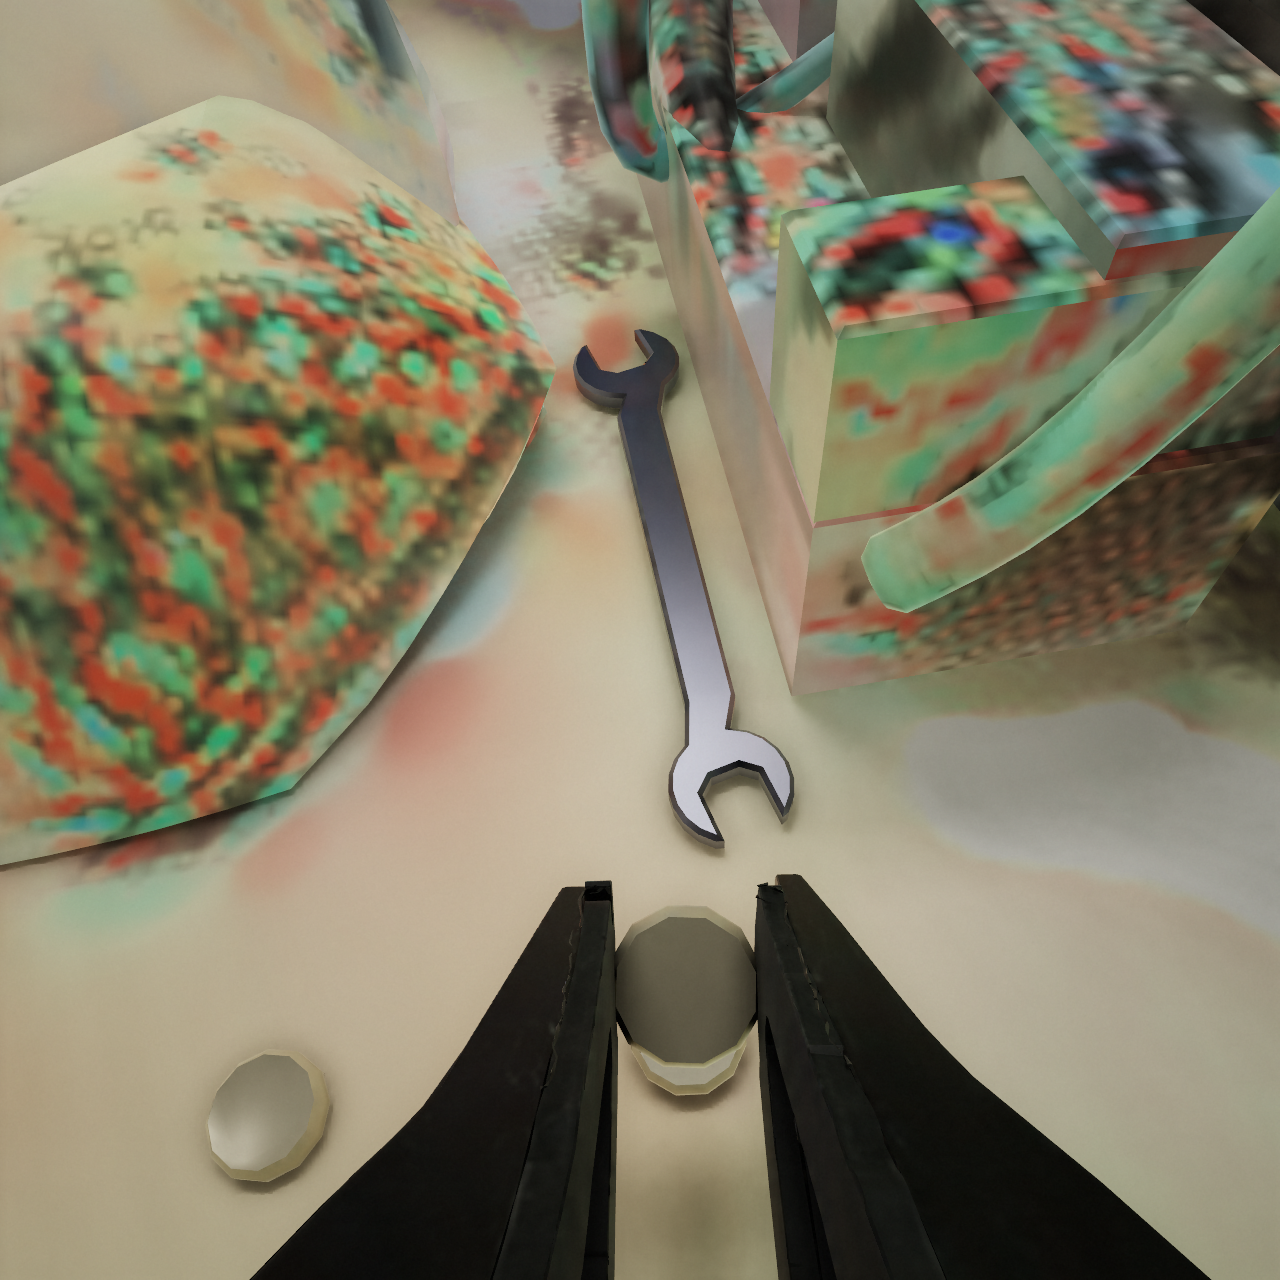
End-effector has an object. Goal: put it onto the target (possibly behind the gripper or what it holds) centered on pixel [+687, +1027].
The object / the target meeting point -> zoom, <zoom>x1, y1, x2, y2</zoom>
<zoom>470, 810, 860, 1200</zoom>
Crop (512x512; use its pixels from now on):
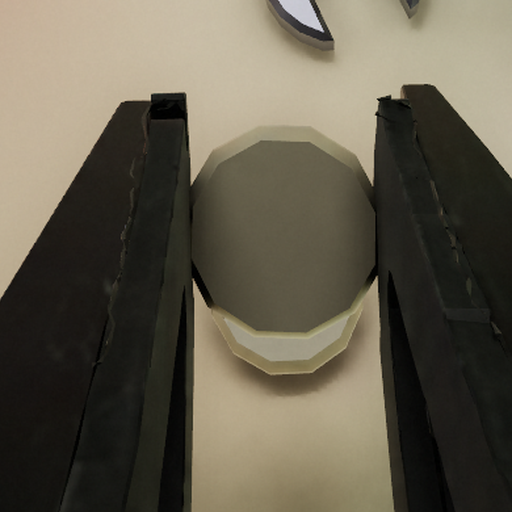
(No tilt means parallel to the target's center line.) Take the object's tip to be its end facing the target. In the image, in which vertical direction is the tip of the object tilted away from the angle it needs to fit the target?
Up
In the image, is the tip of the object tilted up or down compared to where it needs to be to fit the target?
up
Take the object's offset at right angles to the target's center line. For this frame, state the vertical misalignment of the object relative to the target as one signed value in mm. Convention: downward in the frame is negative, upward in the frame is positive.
-2 mm
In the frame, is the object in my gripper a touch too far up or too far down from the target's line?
down
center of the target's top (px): (285, 285)
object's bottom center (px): (282, 222)
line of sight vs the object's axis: 13 degrees
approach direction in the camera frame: [0.07, 0.57, 0.82]
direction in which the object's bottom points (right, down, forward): [0.02, 0.13, 0.99]
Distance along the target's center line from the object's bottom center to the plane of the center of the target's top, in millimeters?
Unclear from nearly end-on: roughly 30 to 45 mm. A look from the side would help.
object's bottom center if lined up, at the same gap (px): (276, 197)
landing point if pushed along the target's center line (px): (290, 305)
